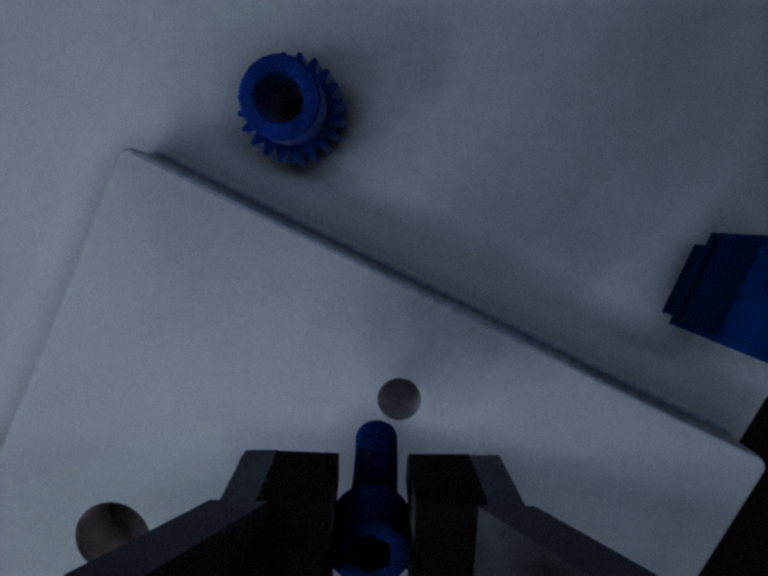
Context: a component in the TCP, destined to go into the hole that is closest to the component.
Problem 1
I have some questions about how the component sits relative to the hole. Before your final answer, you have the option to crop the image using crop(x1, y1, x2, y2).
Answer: crop(220, 296, 500, 576)
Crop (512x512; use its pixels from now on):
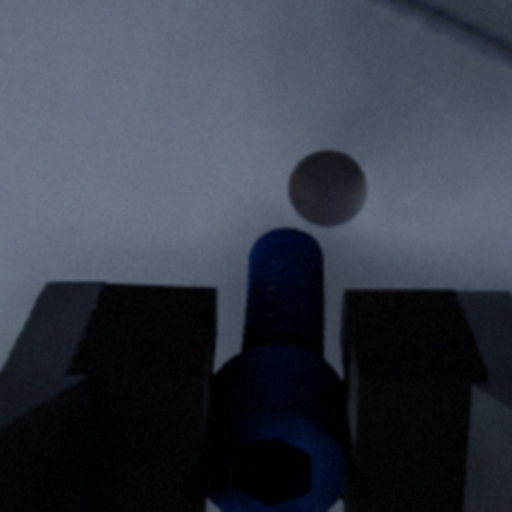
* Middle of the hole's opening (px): (328, 188)
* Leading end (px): (286, 255)
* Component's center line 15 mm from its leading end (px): (280, 356)
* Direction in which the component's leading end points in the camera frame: [0.02, -0.37, 0.93]
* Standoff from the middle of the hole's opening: 11.1 mm
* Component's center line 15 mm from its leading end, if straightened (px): (277, 319)
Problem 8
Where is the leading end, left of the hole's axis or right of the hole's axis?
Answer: Left
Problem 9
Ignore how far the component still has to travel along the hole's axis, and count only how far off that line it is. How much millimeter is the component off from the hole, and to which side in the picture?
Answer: 4.0 mm to the left
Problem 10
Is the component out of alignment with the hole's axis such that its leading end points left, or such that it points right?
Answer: Left
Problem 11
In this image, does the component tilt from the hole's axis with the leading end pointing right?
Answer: No
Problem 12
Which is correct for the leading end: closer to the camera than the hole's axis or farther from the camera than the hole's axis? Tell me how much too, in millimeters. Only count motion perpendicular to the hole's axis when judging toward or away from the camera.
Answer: 3.9 mm farther
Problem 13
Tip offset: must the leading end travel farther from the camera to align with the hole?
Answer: No
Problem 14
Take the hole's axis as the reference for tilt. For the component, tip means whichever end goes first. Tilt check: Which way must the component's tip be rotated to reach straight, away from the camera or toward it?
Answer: The tip must be rotated 14° away from the camera.
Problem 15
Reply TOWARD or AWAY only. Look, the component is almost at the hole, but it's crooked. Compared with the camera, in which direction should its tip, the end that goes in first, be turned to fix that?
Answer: AWAY
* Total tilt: 14 degrees
